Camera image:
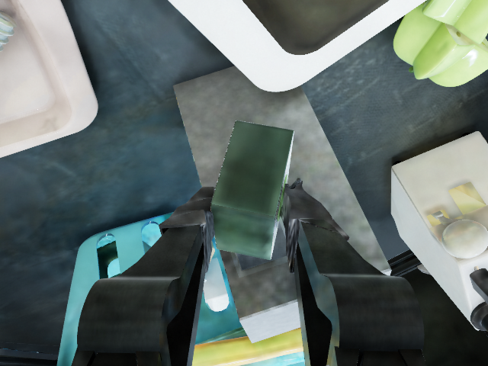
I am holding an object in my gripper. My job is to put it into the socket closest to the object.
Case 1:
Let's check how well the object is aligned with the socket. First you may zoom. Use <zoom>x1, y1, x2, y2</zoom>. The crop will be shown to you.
<zoom>190, 130, 370, 310</zoom>
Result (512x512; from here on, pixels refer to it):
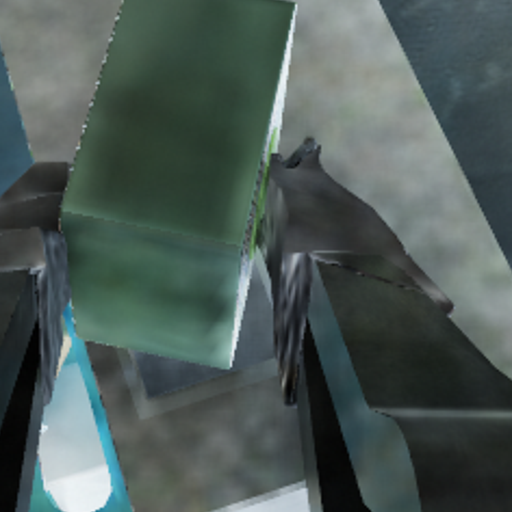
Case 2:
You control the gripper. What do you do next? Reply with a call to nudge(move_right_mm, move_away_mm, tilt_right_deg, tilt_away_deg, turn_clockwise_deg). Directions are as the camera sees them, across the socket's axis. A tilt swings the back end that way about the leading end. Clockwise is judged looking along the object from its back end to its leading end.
nudge(-0.5, -0.2, -7, 2, -29)
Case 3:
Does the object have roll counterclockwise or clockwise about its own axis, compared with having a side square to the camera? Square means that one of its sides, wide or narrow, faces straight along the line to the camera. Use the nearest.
Clockwise
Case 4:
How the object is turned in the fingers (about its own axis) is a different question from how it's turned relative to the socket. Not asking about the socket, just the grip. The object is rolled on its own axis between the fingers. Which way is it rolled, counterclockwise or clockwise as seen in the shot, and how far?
Clockwise, 12°
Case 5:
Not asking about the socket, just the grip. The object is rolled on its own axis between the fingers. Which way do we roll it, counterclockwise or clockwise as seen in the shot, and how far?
Counterclockwise, 12°
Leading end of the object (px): (181, 241)
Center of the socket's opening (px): (183, 259)
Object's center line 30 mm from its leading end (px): (183, 131)
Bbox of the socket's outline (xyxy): [75, 131, 301, 401]
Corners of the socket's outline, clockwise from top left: (75, 178), (219, 131), (301, 348), (142, 401)
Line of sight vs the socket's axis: 27°
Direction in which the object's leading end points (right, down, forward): [0.01, 0.52, 0.86]
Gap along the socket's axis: 5.3 mm
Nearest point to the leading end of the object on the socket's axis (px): (178, 243)
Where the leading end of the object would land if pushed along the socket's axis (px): (185, 257)
